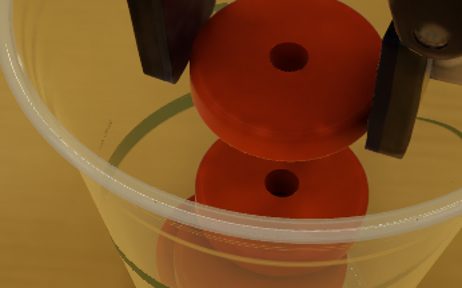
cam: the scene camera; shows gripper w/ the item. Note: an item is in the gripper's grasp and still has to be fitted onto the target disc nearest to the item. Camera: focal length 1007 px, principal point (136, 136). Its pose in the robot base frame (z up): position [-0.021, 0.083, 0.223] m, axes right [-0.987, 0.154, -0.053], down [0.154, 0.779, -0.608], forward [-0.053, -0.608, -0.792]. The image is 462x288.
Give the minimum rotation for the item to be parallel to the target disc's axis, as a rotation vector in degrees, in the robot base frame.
[1, -1, 0]
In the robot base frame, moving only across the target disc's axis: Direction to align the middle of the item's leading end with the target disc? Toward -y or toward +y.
+y
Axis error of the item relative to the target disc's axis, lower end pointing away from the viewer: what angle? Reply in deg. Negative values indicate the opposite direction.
1
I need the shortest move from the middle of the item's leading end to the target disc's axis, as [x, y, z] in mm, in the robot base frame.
[-0.1, 3.3, 0.0]
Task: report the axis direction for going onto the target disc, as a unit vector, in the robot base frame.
[0.00, 0.00, -1.00]
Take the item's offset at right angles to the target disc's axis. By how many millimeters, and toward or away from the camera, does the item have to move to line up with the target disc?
3 mm toward the camera.
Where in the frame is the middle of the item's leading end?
(286, 87)
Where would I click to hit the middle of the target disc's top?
(281, 182)
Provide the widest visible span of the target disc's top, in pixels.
174 px
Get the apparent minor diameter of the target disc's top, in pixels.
140 px
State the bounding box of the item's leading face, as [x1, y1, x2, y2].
[191, 17, 383, 164]
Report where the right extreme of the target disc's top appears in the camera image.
(369, 192)
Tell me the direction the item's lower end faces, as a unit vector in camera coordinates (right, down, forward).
[0.06, 0.60, 0.80]
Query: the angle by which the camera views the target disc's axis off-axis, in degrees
35°
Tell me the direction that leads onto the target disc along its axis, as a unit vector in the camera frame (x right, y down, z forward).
[0.05, 0.61, 0.79]
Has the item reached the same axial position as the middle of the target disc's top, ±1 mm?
No
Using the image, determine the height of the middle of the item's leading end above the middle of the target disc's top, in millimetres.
28 mm
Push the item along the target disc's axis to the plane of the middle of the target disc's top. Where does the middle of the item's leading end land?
(277, 170)
